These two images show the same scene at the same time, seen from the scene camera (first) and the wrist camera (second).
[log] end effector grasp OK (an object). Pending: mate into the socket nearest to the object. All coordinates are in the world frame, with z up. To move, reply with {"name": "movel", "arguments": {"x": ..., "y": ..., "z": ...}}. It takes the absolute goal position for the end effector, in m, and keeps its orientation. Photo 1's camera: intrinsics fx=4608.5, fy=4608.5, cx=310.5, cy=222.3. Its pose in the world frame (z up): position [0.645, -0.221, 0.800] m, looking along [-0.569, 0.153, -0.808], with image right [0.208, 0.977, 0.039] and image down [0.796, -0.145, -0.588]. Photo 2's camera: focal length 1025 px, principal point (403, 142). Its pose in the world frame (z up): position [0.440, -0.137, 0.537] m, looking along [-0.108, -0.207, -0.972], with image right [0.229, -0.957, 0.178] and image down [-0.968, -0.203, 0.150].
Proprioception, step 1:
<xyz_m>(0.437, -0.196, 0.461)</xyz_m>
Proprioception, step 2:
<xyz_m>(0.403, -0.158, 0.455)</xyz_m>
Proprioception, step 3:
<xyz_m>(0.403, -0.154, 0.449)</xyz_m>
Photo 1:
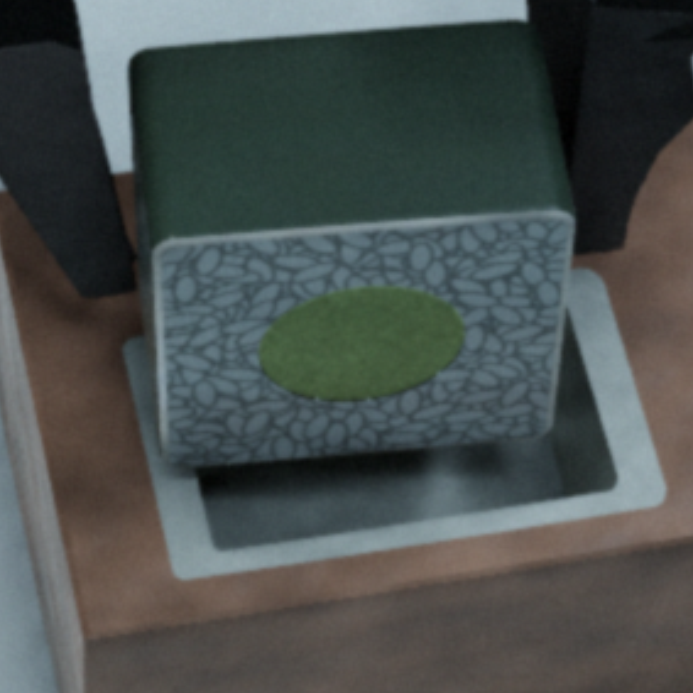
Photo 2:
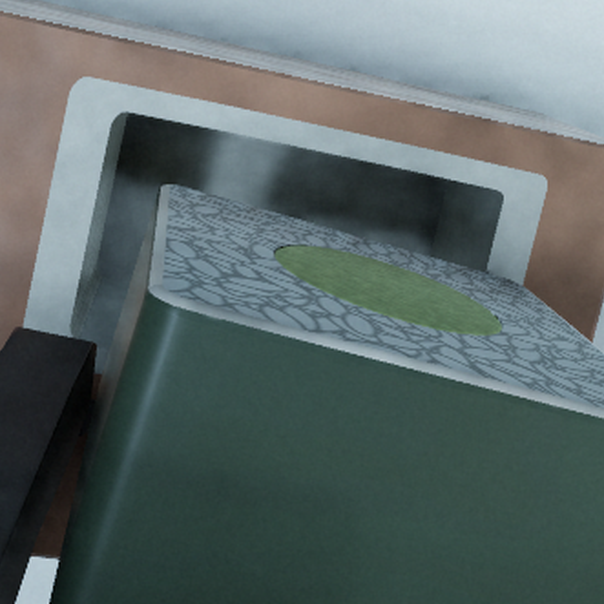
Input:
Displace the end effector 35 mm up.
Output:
{"name": "movel", "arguments": {"x": 0.403, "y": -0.154, "z": 0.484}}
